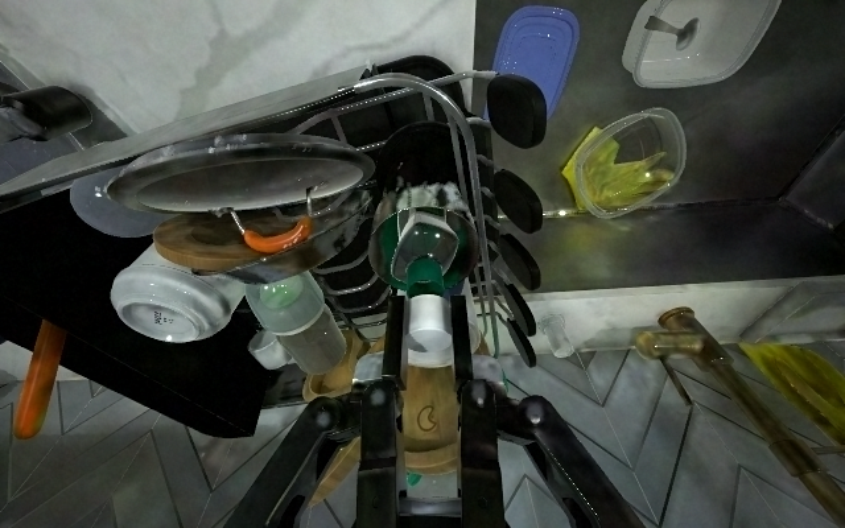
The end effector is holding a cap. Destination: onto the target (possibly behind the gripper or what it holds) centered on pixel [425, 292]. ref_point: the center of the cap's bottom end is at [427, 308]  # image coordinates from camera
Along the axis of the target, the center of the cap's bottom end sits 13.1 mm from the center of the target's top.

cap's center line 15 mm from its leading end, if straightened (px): [428, 333]
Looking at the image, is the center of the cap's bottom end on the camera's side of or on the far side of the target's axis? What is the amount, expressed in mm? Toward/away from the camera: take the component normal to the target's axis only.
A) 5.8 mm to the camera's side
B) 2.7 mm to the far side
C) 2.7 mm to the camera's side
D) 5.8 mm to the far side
C
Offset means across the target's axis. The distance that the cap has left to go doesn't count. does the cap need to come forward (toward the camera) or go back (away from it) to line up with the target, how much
back, 2.7 mm
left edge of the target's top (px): [406, 293]
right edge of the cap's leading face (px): [450, 307]
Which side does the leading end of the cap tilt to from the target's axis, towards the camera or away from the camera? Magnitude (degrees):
towards, 6.2 degrees
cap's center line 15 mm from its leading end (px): [427, 335]
